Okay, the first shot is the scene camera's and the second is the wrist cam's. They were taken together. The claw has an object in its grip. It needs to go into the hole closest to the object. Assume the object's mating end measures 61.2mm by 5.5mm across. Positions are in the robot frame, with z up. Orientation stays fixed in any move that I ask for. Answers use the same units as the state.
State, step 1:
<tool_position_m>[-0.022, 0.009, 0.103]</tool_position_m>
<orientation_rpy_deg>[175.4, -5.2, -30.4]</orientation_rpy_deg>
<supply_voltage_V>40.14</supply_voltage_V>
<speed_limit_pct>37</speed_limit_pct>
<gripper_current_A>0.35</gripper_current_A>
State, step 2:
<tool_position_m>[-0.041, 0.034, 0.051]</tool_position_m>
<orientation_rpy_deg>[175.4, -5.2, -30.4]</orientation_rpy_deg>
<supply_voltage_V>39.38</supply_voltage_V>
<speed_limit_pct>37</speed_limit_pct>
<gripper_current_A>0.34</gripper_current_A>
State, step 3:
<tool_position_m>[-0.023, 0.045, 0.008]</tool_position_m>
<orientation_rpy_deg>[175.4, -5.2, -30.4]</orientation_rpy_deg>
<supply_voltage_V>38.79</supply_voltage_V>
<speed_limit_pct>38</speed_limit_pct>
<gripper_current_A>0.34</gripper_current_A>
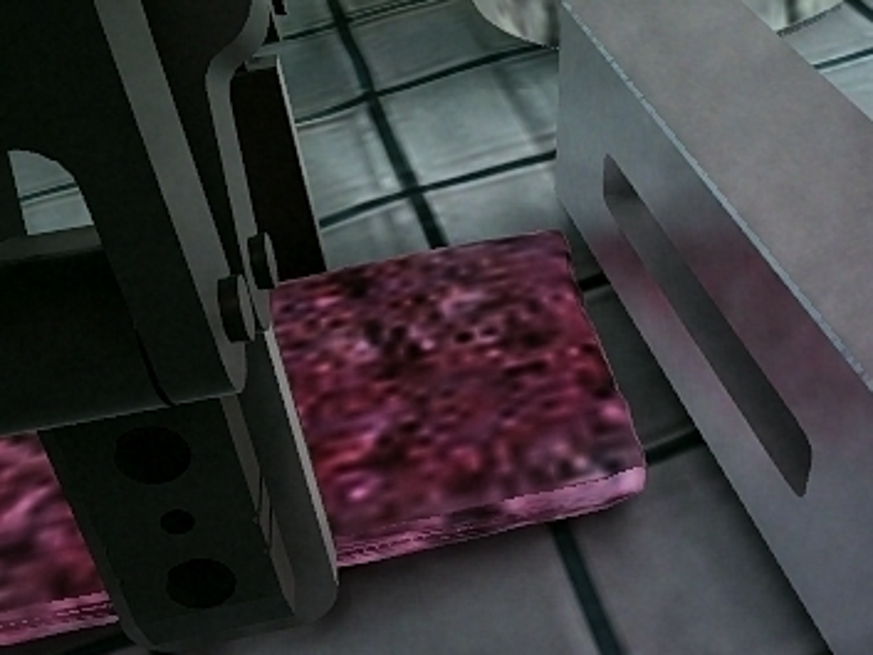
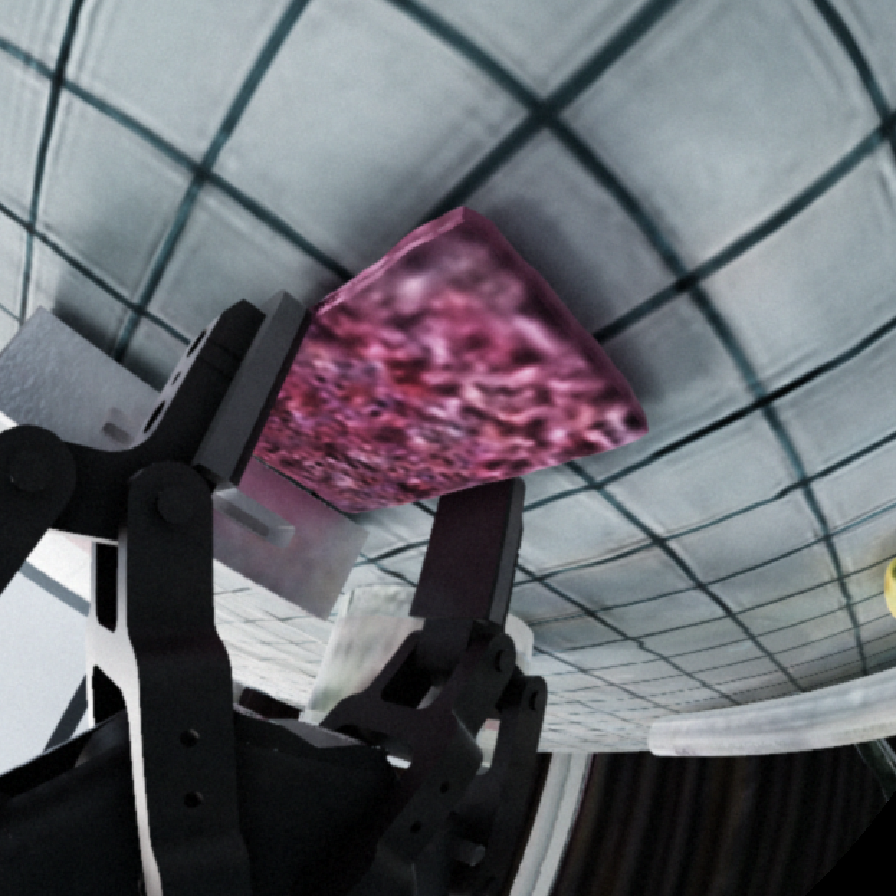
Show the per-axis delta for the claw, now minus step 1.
[-0.001, 0.036, -0.095]

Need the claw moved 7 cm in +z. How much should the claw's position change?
[0.000, 0.000, 0.070]
